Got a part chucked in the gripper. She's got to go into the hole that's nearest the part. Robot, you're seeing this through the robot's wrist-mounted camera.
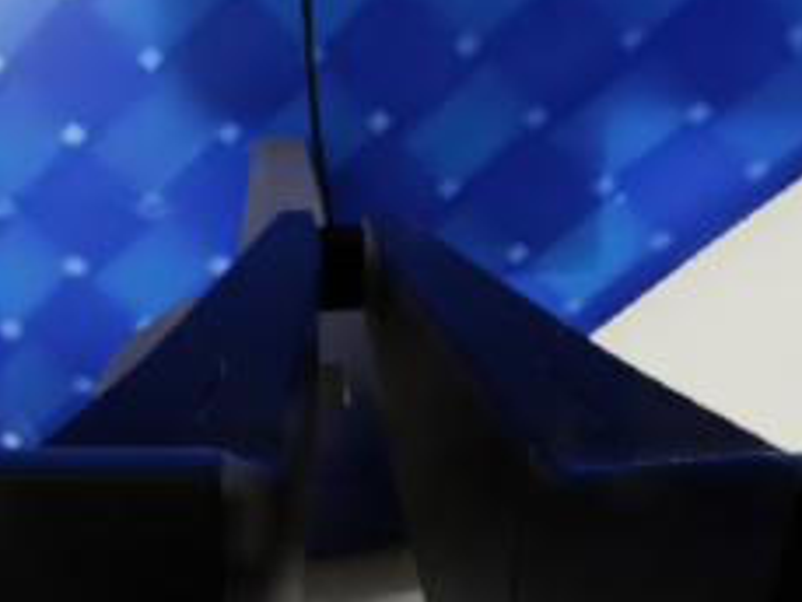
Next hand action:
Swing the part's rear end 3° left and 8° away from the camera, pivoting on its leading end. Roll it 2° clockwise, as seen from its rear end. Move the part 5.5 mm left and 2.1 mm toward the camera. Then slide it straight in.
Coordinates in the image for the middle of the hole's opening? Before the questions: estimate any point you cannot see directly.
(296, 387)
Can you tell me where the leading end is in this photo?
(336, 303)
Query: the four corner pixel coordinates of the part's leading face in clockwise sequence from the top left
(307, 296), (362, 293), (366, 311), (309, 314)
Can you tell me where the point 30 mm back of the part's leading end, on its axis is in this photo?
(345, 93)
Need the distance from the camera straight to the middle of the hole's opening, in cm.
11.8 cm
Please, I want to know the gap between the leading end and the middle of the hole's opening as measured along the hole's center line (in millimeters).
10.8 mm
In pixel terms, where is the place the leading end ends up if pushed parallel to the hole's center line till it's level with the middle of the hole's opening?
(339, 375)
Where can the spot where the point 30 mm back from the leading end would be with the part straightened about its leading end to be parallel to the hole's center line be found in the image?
(328, 77)
